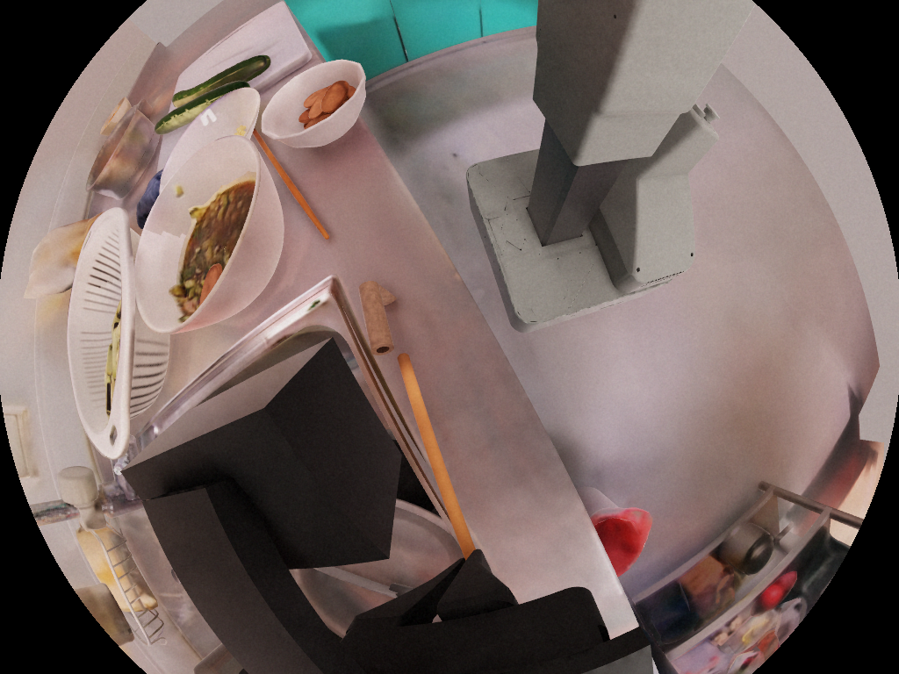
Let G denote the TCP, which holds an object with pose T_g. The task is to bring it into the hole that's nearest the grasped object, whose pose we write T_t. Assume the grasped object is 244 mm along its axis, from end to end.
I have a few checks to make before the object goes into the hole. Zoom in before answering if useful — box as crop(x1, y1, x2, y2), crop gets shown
crop(350, 320, 450, 420)
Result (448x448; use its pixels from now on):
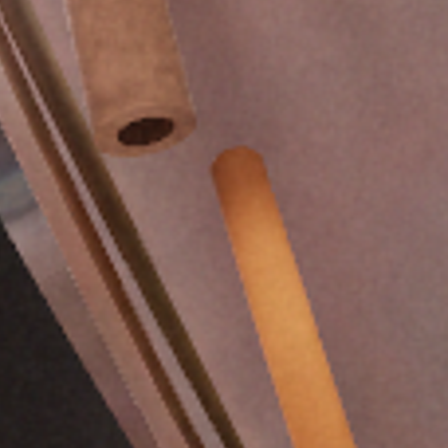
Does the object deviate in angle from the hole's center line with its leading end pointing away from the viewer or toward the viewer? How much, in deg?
1.0° toward
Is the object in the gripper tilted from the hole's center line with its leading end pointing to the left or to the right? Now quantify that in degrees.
1.2° left
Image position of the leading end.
(233, 155)
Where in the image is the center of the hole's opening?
(145, 131)
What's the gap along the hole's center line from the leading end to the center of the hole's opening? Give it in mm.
7.8 mm
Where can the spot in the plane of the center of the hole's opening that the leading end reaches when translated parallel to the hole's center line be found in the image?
(218, 103)
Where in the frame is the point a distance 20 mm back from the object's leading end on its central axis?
(277, 299)
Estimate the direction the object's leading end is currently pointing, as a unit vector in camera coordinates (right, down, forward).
[-0.32, -0.85, 0.42]
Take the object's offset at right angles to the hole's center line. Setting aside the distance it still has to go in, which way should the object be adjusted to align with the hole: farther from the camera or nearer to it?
Farther
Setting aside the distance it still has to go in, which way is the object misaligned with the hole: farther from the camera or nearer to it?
Nearer
